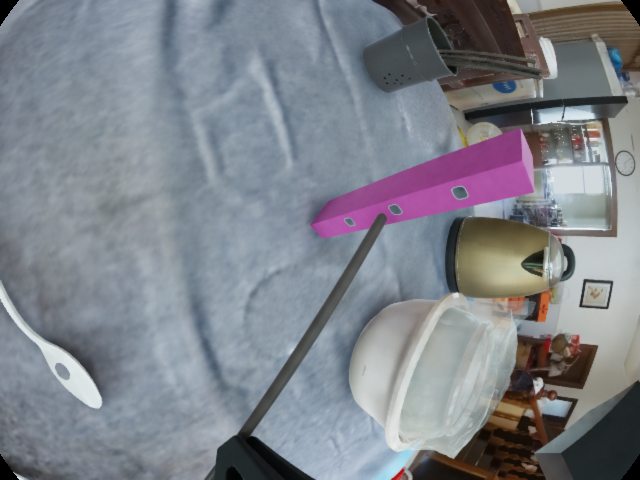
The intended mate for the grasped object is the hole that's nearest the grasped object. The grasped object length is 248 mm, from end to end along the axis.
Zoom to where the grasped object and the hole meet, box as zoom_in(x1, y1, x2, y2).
zoom_in(330, 150, 430, 250)
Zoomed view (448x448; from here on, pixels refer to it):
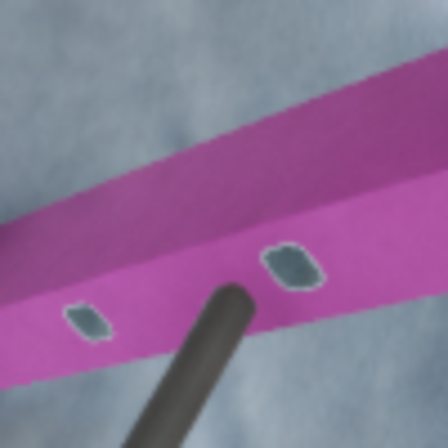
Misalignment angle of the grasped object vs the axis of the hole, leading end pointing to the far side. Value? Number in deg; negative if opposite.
0
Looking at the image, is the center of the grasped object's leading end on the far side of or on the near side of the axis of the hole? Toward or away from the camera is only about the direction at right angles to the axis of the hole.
Near side
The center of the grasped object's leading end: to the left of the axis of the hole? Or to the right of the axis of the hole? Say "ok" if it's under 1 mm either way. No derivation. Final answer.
Left
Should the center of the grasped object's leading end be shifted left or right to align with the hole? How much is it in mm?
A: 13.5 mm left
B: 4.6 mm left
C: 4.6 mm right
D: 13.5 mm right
C
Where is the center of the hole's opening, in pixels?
(292, 267)
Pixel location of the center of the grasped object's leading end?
(237, 296)
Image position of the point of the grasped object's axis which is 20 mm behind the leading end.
(172, 410)
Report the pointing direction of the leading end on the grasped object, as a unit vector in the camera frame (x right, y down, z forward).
[0.52, -0.74, 0.43]
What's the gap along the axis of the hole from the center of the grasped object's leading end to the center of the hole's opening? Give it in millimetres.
10.9 mm
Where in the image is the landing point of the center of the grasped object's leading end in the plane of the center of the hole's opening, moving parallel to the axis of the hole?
(268, 242)
